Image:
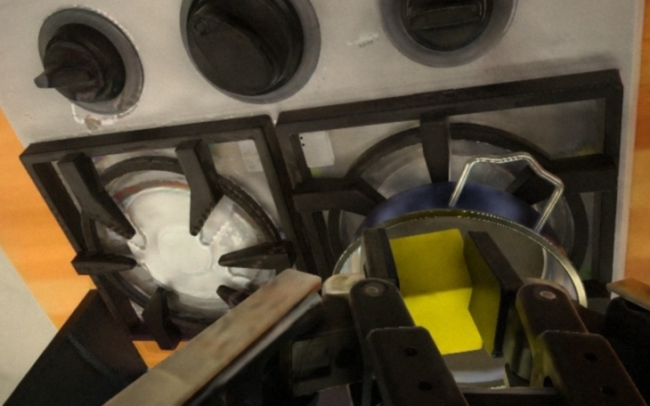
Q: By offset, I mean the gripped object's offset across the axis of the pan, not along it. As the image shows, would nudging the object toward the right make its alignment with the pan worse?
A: No

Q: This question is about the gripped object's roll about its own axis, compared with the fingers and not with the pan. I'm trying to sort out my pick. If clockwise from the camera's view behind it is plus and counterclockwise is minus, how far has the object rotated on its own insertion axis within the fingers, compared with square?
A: -14°

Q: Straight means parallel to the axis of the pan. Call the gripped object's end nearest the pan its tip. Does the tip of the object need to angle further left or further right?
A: Further right

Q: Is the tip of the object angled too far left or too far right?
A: Too far left

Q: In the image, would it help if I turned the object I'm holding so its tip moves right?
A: Yes

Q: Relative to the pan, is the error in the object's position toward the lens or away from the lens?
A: Toward the lens

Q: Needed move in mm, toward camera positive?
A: -31.1 mm
